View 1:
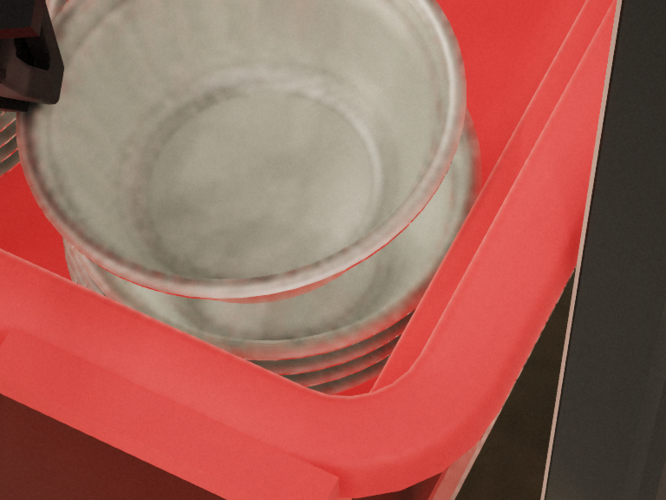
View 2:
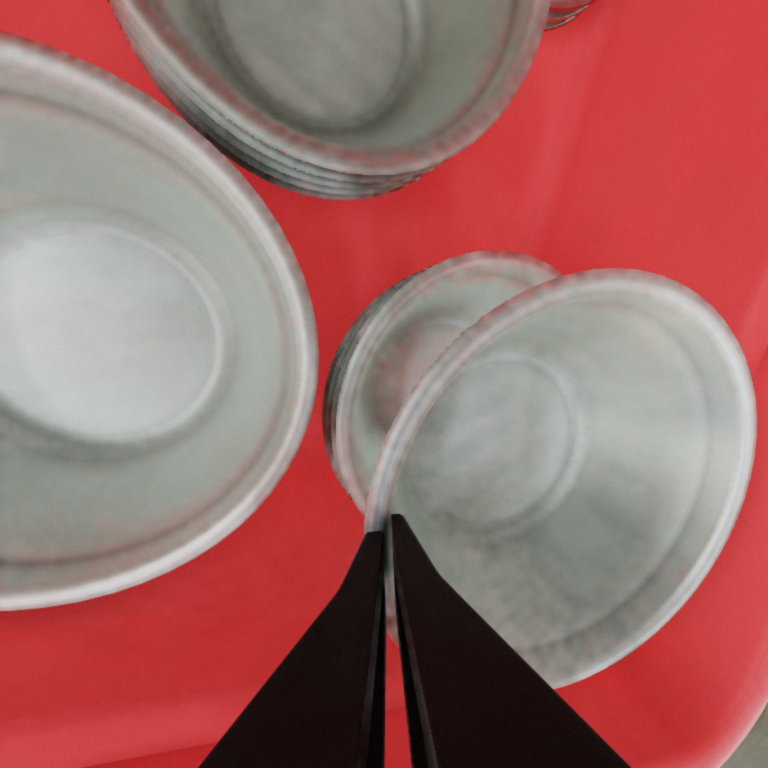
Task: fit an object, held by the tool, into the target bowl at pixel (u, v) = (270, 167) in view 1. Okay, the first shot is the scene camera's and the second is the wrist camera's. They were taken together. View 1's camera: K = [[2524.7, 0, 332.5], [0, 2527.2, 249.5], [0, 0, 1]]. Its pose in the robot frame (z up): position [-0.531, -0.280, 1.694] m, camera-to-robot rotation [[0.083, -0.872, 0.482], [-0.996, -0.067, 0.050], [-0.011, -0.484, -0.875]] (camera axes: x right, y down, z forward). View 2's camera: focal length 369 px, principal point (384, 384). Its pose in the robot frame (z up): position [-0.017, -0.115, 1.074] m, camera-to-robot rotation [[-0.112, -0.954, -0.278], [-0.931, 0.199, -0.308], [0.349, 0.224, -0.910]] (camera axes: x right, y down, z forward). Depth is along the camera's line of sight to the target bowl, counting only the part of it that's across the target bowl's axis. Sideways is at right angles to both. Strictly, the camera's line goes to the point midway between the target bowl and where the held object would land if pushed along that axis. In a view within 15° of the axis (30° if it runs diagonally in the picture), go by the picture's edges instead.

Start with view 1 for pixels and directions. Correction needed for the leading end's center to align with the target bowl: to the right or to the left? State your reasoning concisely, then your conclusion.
Leading end at (259, 187), target bowl at (270, 167)
Gap along the axis ≈ 6.0 mm
Pushed straight in, it lands at (260, 196)
Its miss has a component of 12.0 px to the left
Scale that way ≈ 2.88 px/mm
Offset = 12.0 / 2.88 = 4.2 mm
So: right
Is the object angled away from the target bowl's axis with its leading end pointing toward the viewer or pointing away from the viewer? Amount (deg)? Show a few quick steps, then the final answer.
If it were straight, the object would be seen about 30° from end-on
It's seen about 33° from end-on
Its tail end leans 33 - 30 = 3° away from the viewer, so its leading end points toward the viewer
So: toward, 3°
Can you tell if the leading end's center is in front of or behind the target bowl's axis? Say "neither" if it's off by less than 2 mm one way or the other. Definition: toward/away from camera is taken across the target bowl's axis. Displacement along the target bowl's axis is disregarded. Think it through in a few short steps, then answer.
View 1: leading end at (259, 187), target bowl at (270, 167)
View 2: leading end at (495, 444), target bowl at (490, 414)
Let g be the gap along the axis, d the offset away from view 1's camera, and s the offset to the right in view 1
s ≈ -4.2 mm
In view 1 it looks -6.8 mm out along the axis: 0.51 g + 0.86 d = -6.8
In view 2 it looks 7.7 mm out along the axis: 0.65 g - 0.52 d + 0.55 s = 7.7
Solving: g = 6.2 mm, d = -11.6 mm
So: in front
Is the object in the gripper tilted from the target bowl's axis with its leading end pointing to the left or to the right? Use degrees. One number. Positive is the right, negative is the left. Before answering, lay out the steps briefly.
Leading end at (259, 187)
50 mm back along its center line: (241, 107)
If it were straight, that would be at (254, 110)
The difference has a component of 12.5 px to the left
At about 3.06 px/mm, that's 12.5 / 3.06 = 4.1 mm
Its tail end leans asin(4.1 / 50) = 5° that way, so its leading end points to the right
So: 5
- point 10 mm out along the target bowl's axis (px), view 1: (269, 152)
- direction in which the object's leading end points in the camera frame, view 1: [0.09, 0.51, 0.86]
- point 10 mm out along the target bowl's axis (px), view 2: (504, 421)
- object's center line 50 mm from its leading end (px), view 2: (576, 499)
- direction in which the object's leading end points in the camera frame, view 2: [-0.26, -0.22, 0.94]
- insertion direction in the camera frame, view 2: [-0.35, -0.22, 0.91]
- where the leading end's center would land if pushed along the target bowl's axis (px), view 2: (487, 439)
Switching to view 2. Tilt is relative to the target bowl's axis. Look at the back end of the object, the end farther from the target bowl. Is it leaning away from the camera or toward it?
Toward it
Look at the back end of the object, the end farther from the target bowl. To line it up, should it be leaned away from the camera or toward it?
Away
